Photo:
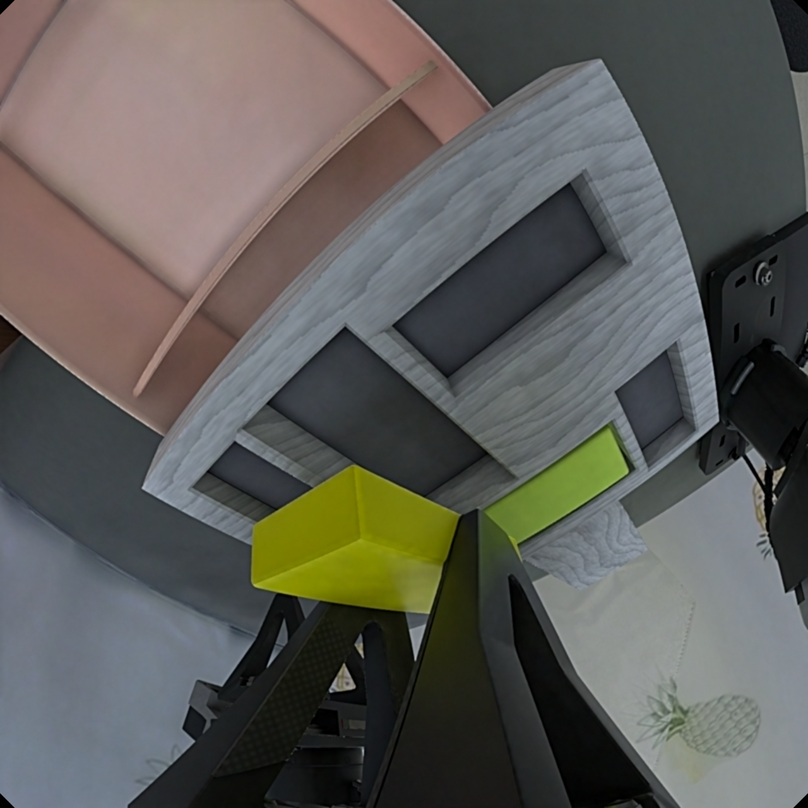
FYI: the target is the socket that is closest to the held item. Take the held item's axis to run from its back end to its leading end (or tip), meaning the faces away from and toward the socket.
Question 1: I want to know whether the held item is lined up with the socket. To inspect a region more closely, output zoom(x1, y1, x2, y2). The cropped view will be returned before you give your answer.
zoom(70, 210, 540, 680)
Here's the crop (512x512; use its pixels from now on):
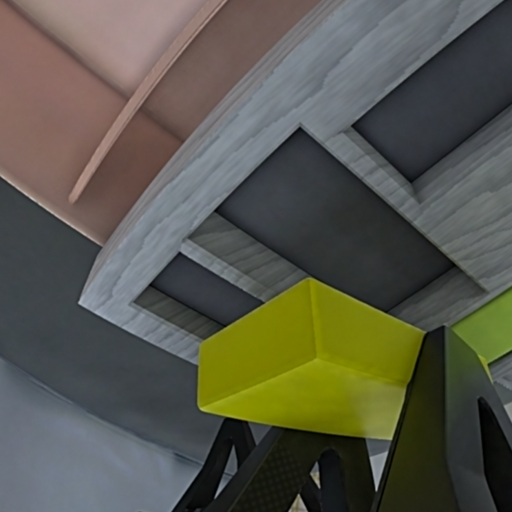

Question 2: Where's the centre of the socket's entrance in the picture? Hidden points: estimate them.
(354, 273)

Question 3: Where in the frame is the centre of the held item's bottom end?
(363, 355)

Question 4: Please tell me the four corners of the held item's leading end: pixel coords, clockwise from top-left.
(196, 341), (308, 271), (486, 355), (390, 395)

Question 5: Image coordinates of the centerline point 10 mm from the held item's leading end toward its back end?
(370, 401)

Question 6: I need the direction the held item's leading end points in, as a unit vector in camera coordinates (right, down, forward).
[-0.15, -0.73, 0.67]

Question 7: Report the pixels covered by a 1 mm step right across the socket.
4.9

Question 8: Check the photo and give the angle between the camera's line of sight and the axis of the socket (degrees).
46.2°

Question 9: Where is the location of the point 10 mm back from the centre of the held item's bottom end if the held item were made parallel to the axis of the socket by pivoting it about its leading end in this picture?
(371, 398)

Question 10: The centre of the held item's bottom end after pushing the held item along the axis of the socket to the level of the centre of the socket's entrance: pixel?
(354, 303)

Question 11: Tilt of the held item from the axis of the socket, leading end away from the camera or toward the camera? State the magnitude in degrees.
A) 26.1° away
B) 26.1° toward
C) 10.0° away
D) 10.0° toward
D

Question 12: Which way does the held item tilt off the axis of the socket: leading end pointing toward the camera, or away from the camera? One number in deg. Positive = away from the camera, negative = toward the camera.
-10.0

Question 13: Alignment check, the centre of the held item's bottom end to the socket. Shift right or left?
right

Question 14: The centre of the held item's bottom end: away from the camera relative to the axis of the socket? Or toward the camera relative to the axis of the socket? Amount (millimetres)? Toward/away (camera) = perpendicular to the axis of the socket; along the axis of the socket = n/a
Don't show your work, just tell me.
away, 10 mm
